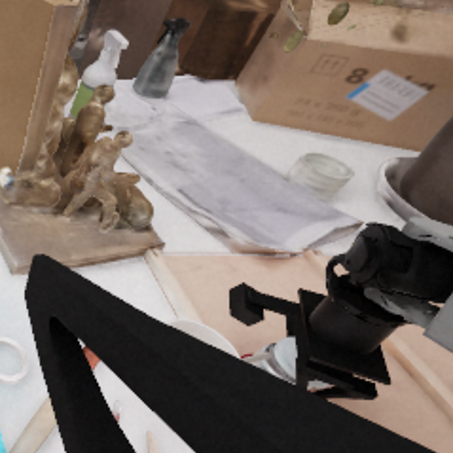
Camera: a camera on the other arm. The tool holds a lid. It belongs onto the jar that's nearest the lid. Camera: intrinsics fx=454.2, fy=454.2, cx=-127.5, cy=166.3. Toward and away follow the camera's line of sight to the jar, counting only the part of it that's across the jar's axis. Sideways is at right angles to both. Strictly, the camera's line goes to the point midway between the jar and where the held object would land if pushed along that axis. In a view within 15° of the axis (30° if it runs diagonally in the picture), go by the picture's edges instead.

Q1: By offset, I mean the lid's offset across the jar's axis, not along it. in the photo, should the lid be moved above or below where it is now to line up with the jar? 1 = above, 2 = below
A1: 1
